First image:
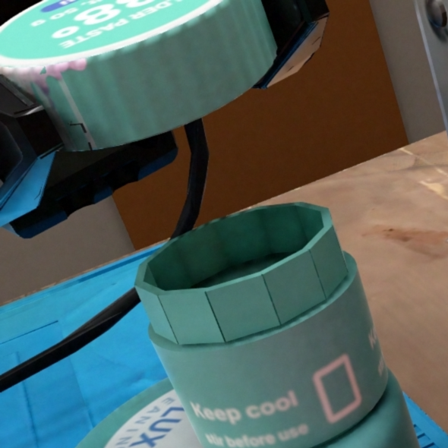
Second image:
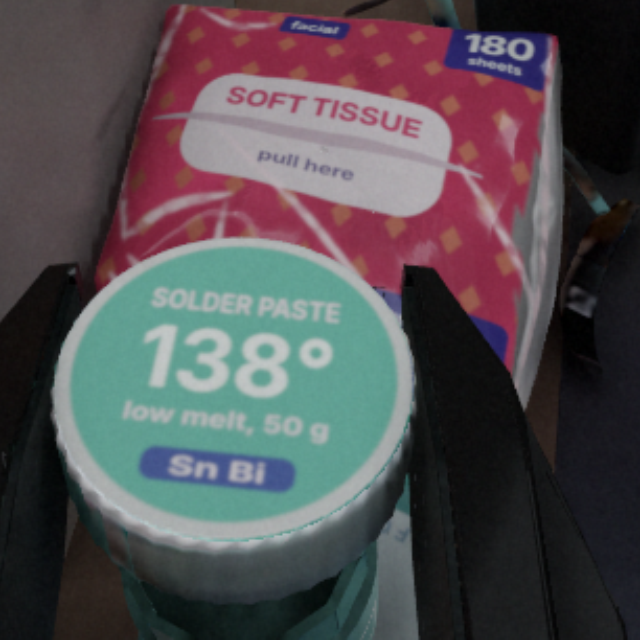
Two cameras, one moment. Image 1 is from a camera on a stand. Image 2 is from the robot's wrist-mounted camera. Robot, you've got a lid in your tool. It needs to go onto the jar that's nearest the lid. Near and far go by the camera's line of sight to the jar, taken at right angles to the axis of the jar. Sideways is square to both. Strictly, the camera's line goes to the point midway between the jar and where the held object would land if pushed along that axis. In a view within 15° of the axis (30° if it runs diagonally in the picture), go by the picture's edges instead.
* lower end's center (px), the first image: [151, 86]
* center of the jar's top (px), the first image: [234, 245]
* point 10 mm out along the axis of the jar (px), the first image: [212, 187]
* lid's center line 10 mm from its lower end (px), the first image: [122, 20]
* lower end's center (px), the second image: [238, 435]
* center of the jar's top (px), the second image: [240, 524]
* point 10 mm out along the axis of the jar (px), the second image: [230, 493]
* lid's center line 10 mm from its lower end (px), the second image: [235, 382]
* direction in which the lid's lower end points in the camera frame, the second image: [0.01, 0.75, 0.66]
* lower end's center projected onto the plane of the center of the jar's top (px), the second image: [264, 526]
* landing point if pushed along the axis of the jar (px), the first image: [216, 252]

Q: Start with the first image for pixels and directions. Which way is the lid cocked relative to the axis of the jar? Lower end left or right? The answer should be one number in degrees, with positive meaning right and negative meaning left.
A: +2

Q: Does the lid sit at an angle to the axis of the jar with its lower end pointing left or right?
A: right

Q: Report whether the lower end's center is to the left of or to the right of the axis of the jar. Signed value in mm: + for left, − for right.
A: +3

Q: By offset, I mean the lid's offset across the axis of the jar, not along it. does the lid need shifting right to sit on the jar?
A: yes

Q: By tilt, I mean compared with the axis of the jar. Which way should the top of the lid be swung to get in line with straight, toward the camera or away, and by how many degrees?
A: Away from the camera, 9°

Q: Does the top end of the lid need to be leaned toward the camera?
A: No
